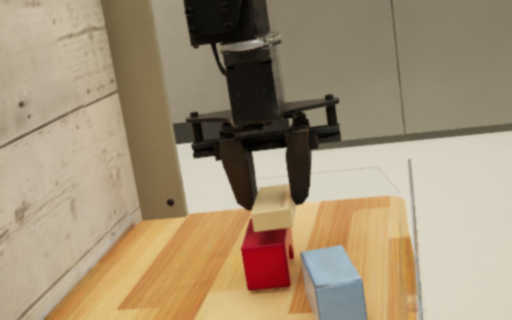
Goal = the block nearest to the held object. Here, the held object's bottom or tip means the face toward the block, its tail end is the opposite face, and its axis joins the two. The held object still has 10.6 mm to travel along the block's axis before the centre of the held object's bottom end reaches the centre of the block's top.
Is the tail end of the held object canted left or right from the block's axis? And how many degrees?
left, 1 degree

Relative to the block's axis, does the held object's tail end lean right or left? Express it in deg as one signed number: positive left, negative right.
+1

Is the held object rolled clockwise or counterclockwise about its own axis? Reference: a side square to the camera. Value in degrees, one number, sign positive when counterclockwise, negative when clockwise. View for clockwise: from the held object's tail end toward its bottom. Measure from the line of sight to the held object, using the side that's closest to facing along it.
-7

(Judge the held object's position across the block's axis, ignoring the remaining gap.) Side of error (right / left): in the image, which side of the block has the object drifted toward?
Right

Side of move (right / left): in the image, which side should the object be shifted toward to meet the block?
Left

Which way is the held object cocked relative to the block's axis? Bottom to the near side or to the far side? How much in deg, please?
near side, 1 degree

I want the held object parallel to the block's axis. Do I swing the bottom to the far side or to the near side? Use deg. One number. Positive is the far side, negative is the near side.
+1

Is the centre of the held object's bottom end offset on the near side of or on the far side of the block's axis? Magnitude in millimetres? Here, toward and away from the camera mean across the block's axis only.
near side, 5.4 mm

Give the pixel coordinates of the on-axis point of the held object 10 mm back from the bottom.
(274,201)

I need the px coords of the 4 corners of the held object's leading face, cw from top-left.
(262,204), (297,199), (293,227), (254,232)

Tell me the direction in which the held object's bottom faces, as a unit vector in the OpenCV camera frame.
[0.16, 0.96, 0.23]

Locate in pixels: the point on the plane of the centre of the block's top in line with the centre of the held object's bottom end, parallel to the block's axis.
(279,230)

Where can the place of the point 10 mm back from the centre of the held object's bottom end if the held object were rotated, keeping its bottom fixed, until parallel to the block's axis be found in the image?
(274,201)

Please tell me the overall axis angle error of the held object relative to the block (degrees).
1 degree
